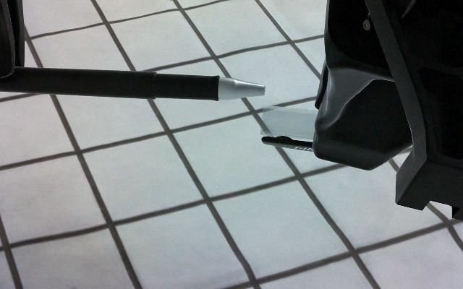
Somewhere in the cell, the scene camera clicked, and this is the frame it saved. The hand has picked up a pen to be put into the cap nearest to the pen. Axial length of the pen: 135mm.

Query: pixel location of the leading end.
(265, 90)
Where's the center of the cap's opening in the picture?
(262, 120)
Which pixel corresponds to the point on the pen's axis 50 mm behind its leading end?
(116, 84)
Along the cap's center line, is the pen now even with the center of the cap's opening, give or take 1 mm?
Yes
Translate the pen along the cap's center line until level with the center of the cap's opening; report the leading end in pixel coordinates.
(266, 90)
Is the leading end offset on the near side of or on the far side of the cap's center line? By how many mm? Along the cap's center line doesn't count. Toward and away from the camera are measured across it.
Hard to tell from this view: probably between 3.0 mm to the near side and 21.0 mm to the far side. A closer look or another angle would help.
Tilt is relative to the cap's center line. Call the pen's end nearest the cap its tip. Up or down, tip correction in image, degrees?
Down 3°
